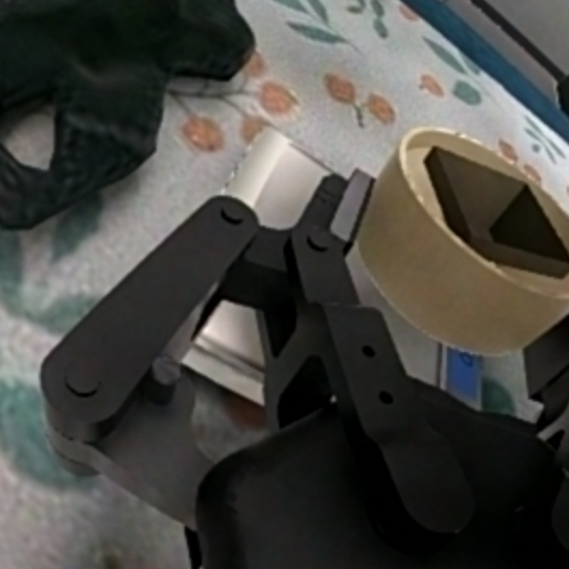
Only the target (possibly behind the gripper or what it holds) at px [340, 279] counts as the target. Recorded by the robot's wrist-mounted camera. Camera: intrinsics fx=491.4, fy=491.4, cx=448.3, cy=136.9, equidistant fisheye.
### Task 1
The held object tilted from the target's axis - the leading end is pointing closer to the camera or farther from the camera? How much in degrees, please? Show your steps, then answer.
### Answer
If it were straight, the held object would be seen about 53° from end-on
It's seen about 57° from end-on
Its back end leans 57 - 53 = 4° farther from the camera, so its leading end points closer to the camera
=> 4 degrees closer
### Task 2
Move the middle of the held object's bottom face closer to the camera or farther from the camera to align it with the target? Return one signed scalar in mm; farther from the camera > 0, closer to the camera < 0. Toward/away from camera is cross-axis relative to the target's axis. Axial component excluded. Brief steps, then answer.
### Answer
Leading end at (449, 270), target at (340, 279)
Gap along the axis ≈ 39.3 mm
Pushed straight on, it lands at (377, 320)
Its miss has a component of 3.2 px farther from the camera
Scale that way ≈ 2.05 px/mm
Offset = 3.2 / 2.05 = 1.6 mm
=> -1.6
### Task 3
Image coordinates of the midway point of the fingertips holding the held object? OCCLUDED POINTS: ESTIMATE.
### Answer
(454, 253)
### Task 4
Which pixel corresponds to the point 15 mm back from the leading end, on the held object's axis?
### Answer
(477, 236)
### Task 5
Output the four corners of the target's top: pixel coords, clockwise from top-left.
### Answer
(266, 121), (456, 247), (443, 456), (148, 323)
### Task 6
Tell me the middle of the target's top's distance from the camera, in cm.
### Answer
17.6 cm
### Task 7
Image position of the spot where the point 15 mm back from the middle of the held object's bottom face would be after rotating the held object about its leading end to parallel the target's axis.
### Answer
(483, 245)
